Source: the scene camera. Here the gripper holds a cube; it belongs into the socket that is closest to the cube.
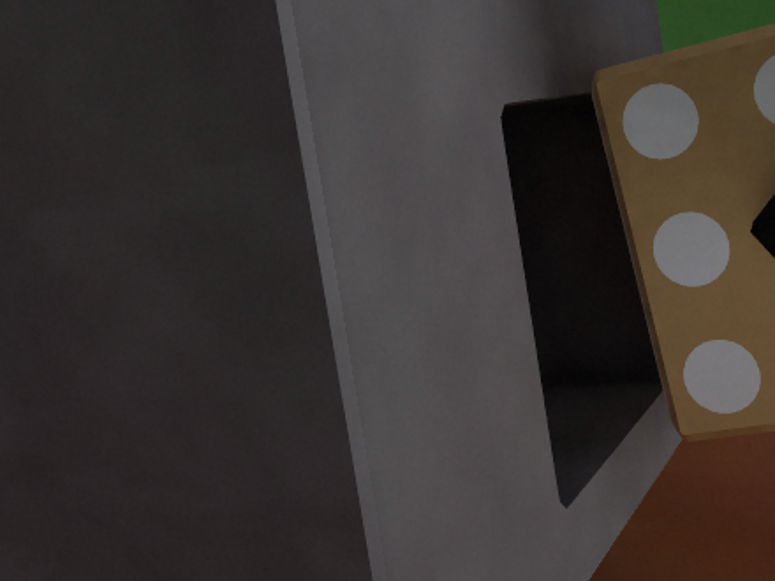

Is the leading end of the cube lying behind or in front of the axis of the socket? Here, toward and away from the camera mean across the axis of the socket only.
Behind
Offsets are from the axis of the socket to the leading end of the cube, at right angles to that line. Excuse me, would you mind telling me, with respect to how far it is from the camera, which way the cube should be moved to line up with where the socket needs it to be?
Nearer the camera
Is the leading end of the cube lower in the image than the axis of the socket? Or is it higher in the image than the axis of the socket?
Higher
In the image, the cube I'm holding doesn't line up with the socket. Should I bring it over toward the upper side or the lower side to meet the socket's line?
lower
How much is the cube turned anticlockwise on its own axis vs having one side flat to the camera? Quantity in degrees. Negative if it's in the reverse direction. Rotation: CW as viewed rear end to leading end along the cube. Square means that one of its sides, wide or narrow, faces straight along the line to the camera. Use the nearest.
7
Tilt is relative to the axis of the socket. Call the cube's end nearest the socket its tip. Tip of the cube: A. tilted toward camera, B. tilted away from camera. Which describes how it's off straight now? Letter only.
A
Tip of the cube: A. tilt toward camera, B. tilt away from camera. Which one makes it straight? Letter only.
B
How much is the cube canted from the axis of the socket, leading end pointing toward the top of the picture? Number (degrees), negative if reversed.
-7
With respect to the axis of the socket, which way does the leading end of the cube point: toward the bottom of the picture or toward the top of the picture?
Down
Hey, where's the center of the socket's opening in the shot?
[600, 267]
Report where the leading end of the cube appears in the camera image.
[656, 231]
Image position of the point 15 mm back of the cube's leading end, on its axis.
[748, 212]
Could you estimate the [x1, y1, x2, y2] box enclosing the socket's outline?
[498, 86, 671, 515]
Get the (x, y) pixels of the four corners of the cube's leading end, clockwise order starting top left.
[582, 74], [645, 75], [709, 342], [672, 447]
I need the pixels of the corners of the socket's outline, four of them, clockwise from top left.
[498, 104], [629, 86], [671, 379], [561, 515]
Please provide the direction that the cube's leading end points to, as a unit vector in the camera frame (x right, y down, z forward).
[-0.92, 0.22, 0.31]
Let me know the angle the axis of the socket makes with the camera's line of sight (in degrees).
69 deg
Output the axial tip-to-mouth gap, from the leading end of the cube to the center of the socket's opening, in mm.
5 mm
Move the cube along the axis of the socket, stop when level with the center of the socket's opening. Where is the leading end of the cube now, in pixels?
[625, 234]
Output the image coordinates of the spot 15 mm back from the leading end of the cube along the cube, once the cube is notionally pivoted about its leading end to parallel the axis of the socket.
[748, 223]
